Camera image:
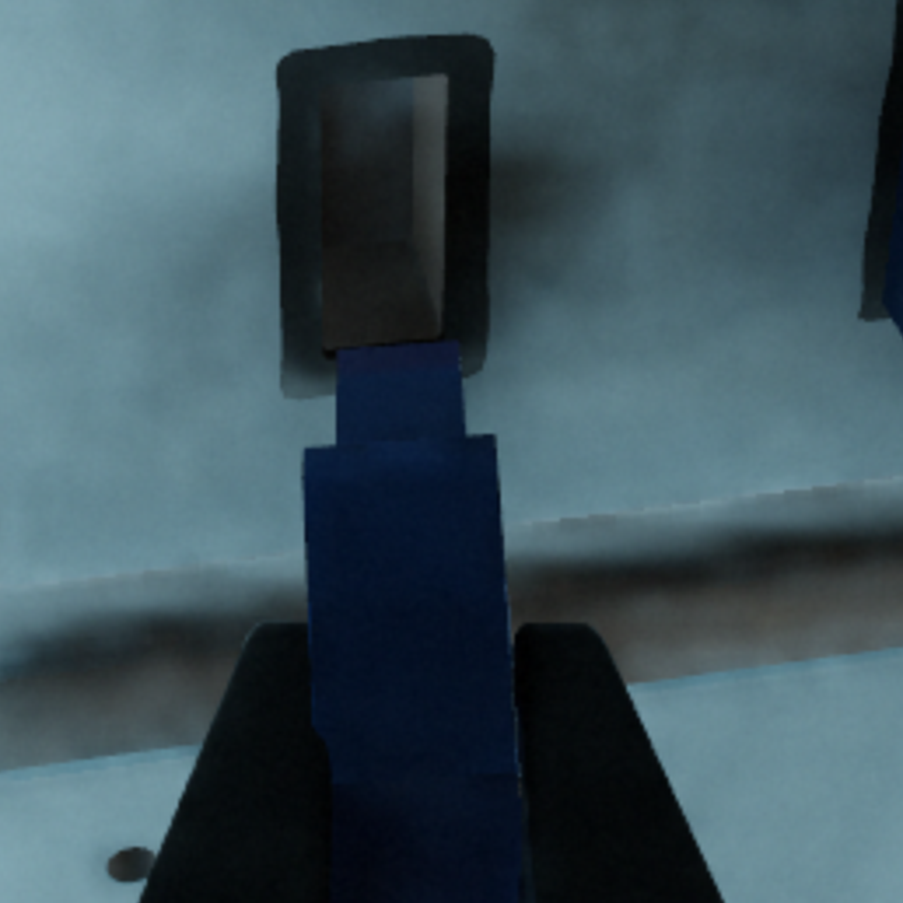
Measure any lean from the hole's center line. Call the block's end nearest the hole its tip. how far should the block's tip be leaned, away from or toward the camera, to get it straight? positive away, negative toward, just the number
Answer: -4°
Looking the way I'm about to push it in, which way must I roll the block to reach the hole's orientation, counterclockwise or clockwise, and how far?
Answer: Clockwise, 4°.
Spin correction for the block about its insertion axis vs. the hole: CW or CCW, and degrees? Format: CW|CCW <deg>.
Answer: CW 4
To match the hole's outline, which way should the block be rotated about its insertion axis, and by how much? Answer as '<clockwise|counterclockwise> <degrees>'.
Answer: clockwise 4
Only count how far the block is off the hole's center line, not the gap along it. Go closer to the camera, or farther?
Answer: Closer.
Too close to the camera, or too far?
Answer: Too far.
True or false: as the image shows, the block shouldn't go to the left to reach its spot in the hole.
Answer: True
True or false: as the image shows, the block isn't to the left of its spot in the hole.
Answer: False
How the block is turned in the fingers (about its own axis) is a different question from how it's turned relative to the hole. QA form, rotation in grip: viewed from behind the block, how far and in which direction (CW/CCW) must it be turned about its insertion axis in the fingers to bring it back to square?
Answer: 6° CW
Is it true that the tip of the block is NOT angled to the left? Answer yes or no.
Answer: yes
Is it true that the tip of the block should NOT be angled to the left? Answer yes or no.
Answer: no
